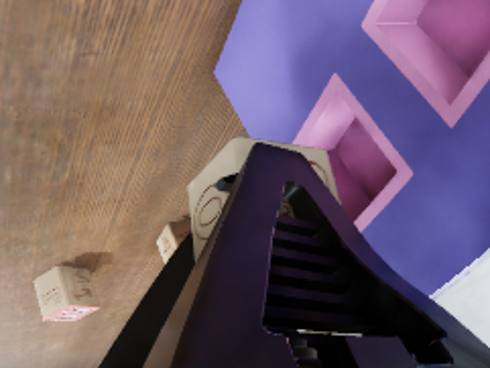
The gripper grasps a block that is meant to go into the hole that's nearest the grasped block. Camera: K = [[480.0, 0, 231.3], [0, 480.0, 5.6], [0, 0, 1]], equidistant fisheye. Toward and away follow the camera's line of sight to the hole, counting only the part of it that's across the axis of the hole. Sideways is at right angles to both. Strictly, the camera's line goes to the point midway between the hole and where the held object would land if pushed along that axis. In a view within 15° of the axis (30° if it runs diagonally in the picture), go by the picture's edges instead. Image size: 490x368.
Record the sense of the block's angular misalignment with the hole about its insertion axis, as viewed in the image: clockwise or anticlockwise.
clockwise
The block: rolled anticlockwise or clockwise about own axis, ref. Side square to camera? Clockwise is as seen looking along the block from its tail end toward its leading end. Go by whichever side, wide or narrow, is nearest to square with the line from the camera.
Anticlockwise
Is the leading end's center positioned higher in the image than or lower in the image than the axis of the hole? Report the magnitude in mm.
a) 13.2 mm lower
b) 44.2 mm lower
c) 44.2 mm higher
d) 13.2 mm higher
a
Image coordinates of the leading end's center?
(309, 219)
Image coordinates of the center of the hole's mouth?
(340, 164)
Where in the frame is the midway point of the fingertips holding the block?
(249, 190)
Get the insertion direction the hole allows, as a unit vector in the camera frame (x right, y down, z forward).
[0.86, 0.01, 0.51]
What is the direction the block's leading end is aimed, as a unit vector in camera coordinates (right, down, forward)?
[0.88, 0.27, 0.40]
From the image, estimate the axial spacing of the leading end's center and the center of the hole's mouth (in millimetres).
15.2
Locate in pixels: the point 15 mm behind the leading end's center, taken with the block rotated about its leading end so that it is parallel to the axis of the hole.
(265, 232)
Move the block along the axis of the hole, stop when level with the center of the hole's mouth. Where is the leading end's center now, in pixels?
(348, 206)
